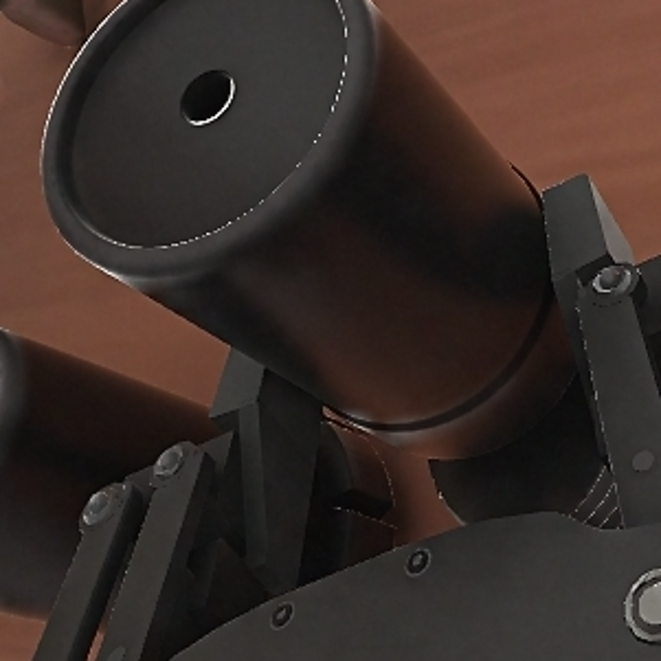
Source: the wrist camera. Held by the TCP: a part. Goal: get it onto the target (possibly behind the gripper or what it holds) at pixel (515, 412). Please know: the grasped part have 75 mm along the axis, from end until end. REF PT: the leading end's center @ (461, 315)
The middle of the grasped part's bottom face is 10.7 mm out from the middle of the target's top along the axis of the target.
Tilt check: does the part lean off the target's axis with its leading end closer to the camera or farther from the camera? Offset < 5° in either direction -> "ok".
Farther
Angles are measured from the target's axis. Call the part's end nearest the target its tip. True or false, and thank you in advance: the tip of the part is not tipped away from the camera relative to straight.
False
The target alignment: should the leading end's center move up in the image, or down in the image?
Down
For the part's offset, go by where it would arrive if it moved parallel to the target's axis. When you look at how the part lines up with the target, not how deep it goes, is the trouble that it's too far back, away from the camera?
Yes
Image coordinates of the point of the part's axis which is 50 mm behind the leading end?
(310, 185)
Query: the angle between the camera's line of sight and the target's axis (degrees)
35°
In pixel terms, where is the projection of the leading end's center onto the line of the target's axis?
(478, 392)
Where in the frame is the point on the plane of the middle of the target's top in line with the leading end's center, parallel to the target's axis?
(497, 337)
